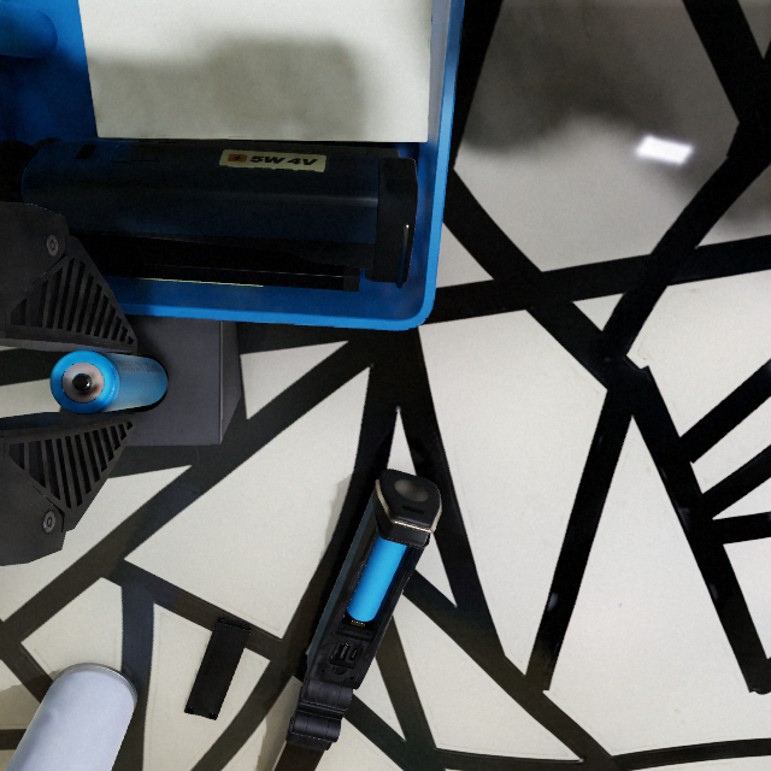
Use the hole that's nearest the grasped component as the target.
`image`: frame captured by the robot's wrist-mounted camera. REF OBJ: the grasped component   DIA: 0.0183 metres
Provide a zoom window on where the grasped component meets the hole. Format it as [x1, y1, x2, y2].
[60, 290, 240, 470]
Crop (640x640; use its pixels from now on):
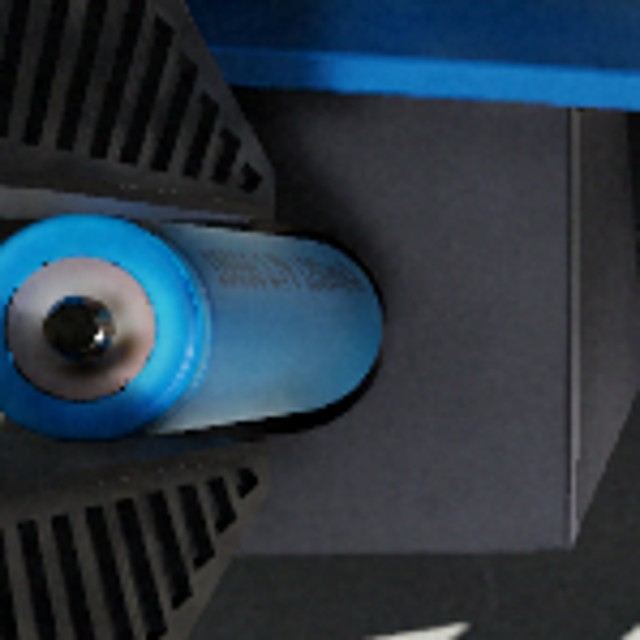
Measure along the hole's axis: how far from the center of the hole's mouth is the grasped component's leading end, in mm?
Hard to tell from nearly end-on: about 0 to 21 mm. A look from the side would settle it.
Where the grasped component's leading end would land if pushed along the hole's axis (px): [314, 325]
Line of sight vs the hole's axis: 8 degrees
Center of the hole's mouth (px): [278, 329]
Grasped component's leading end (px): [294, 325]
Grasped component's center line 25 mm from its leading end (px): [228, 326]
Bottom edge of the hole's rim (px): [278, 435]
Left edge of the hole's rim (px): [165, 329]
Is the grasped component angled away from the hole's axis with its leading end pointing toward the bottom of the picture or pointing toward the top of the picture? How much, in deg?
0 degrees
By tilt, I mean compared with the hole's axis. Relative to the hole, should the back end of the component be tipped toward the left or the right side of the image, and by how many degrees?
Toward the right side, 6 degrees
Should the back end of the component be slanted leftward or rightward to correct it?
It should be slanted rightward.
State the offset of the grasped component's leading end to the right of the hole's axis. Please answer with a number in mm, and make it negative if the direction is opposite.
4
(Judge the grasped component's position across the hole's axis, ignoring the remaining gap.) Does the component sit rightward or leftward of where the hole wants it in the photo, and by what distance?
Rightward, 4 mm
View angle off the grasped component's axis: 14 degrees
